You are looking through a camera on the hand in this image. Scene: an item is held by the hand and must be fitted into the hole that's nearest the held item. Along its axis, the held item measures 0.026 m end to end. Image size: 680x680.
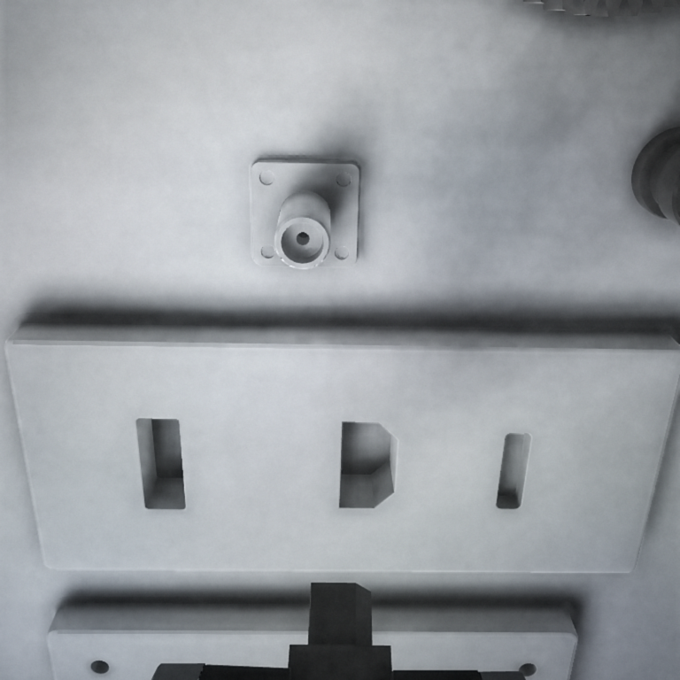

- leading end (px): [341, 617]
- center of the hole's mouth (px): [367, 467]
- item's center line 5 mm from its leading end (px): [340, 650]
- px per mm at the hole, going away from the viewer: 4.6
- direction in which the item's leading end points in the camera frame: [0.01, -0.61, 0.79]
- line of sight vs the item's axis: 59 degrees
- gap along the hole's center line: 34.4 mm
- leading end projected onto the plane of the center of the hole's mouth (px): [337, 475]
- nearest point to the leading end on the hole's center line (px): [380, 607]
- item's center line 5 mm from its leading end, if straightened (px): [341, 645]
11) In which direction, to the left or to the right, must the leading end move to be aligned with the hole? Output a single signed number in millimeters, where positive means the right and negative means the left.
5.5
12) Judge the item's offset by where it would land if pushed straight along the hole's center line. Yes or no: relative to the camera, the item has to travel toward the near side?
Yes
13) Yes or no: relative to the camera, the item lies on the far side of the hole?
Yes
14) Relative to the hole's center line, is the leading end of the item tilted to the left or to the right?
right
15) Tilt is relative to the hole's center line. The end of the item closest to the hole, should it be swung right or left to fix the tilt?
It should be swung left.
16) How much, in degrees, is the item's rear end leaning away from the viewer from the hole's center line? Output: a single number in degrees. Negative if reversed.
13
